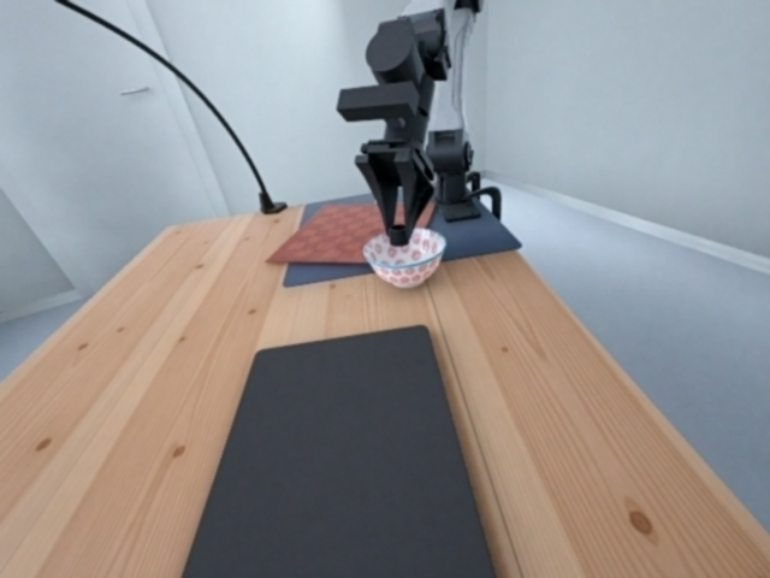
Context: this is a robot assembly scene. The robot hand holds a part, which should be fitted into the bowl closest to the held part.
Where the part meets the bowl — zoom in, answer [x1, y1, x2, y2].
[280, 200, 450, 370]
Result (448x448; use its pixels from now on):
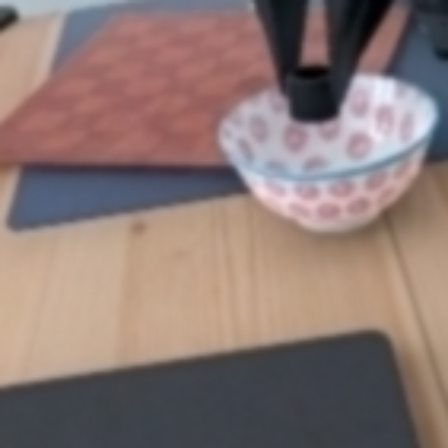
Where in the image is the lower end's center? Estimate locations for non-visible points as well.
x=315, y=115
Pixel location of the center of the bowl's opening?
x=327, y=119
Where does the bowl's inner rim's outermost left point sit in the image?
x=224, y=133
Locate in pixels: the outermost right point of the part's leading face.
x=341, y=113
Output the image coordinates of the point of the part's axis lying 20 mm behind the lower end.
x=313, y=80
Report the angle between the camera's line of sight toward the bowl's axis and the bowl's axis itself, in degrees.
63.1 deg
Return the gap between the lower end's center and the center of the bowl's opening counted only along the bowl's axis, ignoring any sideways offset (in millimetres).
2.1 mm
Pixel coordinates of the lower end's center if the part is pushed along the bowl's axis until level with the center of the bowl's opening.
x=315, y=118
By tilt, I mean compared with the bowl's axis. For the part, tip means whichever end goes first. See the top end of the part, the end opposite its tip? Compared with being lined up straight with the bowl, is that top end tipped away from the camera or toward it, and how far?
Away from the camera, 5.9 degrees.
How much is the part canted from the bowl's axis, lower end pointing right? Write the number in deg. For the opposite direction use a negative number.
-3.6
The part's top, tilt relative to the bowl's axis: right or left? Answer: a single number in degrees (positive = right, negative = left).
+3.6
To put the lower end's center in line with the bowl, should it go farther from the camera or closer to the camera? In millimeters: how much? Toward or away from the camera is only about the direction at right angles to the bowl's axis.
Unclear from this view: somewhere between 16.0 mm closer and 1.0 mm farther. A closer look or another angle would help.
